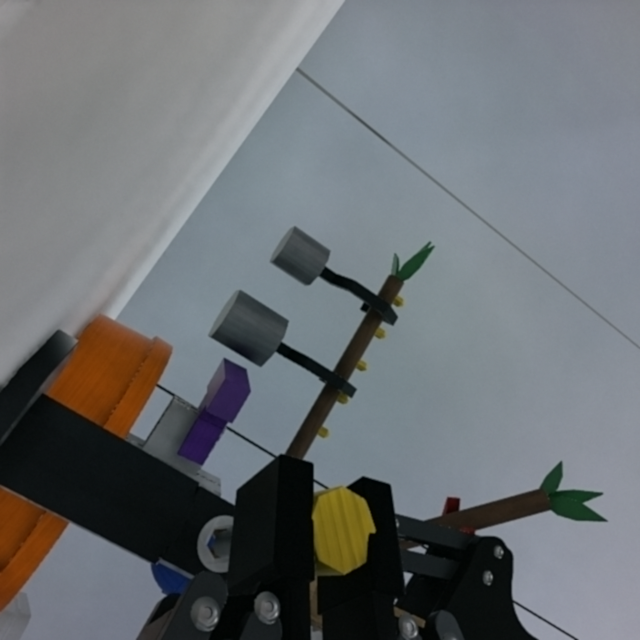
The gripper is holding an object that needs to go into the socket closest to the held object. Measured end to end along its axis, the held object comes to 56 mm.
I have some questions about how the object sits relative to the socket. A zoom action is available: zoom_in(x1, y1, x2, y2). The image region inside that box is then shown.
zoom_in(150, 480, 260, 590)
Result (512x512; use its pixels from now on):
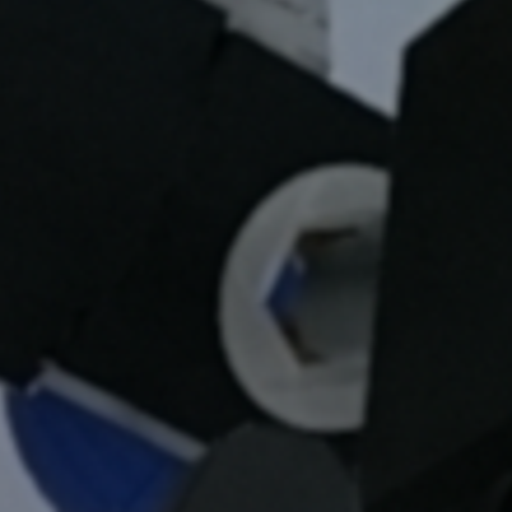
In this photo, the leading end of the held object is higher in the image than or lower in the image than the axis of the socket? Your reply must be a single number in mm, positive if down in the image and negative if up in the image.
1
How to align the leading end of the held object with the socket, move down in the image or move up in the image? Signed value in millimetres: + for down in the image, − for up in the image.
-1
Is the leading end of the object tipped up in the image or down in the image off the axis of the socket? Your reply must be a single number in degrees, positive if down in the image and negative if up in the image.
5
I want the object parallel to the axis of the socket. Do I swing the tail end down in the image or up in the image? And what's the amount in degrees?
5° down
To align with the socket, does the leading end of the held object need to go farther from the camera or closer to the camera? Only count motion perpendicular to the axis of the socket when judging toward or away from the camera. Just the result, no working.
Farther
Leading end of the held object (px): (316, 304)
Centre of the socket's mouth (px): (341, 296)
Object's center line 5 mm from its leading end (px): (353, 299)
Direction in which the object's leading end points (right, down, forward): [-0.54, 0.36, 0.76]
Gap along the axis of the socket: 5 mm
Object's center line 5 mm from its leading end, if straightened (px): (347, 308)
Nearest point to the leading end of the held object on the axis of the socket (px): (371, 299)
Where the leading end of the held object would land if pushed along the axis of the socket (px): (286, 300)
